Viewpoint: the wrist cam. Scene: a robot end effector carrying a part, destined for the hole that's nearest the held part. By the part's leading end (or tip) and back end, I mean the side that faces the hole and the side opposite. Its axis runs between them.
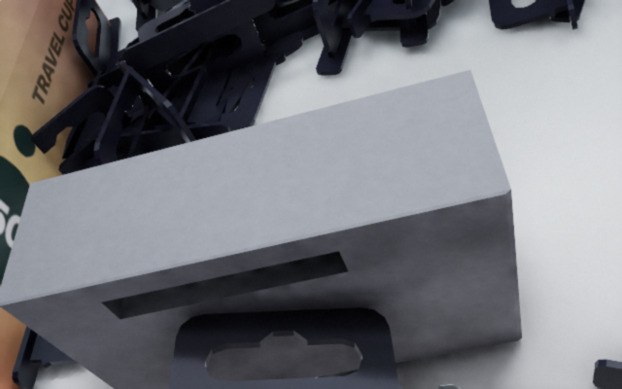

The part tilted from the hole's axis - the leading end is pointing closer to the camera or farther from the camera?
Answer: farther
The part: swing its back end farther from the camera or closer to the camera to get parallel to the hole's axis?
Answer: farther
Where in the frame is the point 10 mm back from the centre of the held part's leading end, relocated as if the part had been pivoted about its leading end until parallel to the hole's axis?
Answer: [284, 360]
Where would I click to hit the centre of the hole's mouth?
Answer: [223, 287]
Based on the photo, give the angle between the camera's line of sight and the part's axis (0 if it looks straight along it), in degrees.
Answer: 54
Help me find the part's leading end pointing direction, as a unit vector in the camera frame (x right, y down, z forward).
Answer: [-0.05, -0.69, 0.73]
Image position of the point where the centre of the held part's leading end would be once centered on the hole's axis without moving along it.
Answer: [223, 288]
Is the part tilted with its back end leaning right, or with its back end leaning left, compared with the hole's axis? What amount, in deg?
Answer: 1 deg left
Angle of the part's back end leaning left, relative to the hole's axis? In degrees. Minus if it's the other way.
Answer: 1
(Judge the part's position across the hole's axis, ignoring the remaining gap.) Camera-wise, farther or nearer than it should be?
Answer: Farther
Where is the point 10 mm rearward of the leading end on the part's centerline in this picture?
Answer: [283, 357]
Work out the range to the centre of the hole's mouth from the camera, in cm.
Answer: 12.1 cm
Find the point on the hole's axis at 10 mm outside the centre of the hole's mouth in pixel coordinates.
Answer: [221, 336]
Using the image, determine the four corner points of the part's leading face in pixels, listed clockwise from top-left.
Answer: [187, 314], [377, 306], [377, 312], [188, 320]
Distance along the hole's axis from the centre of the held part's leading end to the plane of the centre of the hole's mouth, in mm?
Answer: 0.4 mm
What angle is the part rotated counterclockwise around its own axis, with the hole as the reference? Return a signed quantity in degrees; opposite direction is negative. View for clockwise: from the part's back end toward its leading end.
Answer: -16
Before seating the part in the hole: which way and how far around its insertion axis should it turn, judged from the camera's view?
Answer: counterclockwise 16°
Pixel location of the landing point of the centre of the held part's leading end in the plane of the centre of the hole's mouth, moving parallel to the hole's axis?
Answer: [283, 311]
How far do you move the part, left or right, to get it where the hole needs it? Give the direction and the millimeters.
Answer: 11.4 mm left
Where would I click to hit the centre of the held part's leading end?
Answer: [283, 313]
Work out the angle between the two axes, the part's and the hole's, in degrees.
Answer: 7
